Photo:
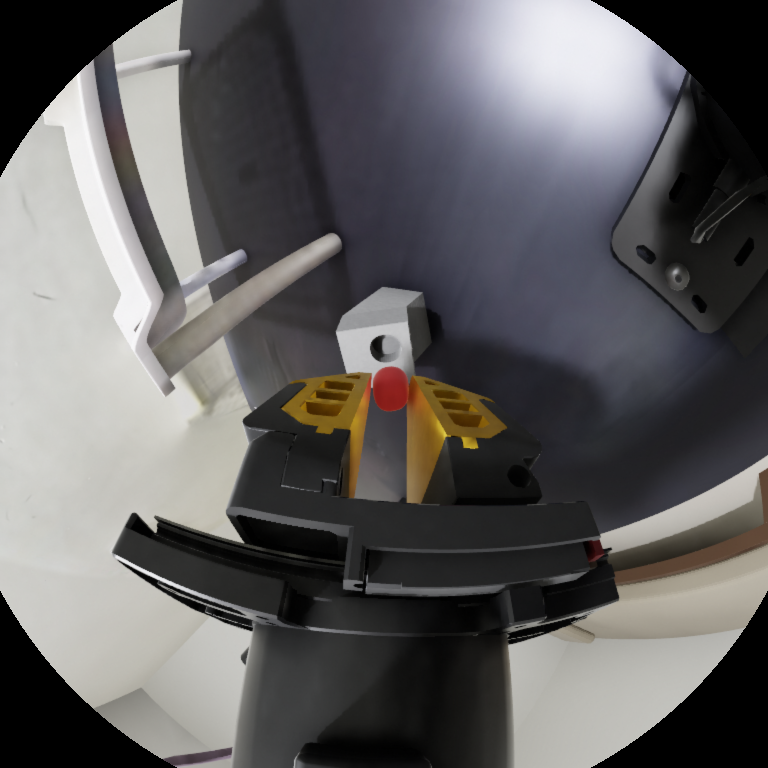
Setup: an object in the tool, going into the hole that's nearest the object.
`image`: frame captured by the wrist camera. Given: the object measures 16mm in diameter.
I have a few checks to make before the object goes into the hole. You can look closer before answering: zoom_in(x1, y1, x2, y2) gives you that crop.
zoom_in(320, 320, 450, 450)
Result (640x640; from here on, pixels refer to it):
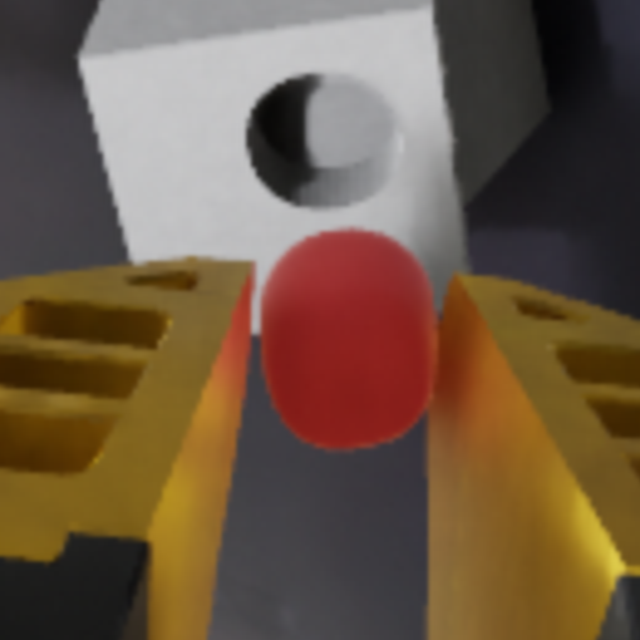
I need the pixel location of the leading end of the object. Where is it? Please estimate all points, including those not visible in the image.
(347, 307)
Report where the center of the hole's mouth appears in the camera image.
(323, 142)
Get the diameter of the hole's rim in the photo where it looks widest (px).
157 px
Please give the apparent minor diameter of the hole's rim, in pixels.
137 px
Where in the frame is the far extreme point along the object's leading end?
(344, 386)
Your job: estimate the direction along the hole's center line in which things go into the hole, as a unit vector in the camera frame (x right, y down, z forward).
[0.03, -0.56, 0.83]
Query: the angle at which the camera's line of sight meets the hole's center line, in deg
28°
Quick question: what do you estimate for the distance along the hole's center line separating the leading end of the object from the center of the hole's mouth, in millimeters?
33.7 mm
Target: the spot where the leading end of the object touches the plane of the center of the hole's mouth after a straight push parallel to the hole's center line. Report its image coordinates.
(350, 140)
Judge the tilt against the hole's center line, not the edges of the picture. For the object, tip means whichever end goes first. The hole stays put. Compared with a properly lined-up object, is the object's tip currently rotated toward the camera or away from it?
The tip is rotated 11° away from the camera.
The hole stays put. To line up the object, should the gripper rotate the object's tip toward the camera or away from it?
Rotate the tip 11° toward the camera.
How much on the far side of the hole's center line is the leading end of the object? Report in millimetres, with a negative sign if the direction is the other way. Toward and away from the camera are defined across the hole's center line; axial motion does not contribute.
-0.4
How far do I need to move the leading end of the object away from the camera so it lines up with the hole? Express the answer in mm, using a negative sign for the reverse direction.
0.4
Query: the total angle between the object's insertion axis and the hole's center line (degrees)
11°
